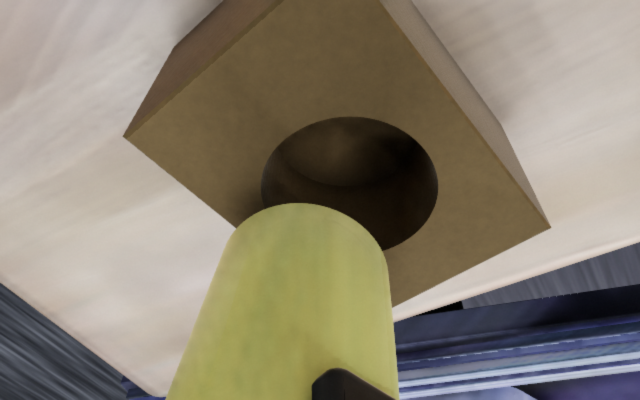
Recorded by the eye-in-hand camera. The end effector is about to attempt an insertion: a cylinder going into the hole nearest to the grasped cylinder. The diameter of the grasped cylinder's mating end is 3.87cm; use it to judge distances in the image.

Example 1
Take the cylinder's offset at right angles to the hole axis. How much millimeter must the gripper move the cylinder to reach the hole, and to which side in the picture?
10.2 mm to the right

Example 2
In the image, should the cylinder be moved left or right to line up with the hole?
Right

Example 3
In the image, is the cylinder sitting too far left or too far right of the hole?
Left

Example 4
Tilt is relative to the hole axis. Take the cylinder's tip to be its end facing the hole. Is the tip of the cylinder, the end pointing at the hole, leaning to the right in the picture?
Yes

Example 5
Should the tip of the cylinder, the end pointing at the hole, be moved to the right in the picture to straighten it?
No

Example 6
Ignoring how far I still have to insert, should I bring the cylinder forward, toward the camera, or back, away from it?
I should bring it forward.

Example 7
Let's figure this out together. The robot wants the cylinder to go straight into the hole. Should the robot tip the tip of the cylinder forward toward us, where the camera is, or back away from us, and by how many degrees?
Forward toward us, 10 degrees.
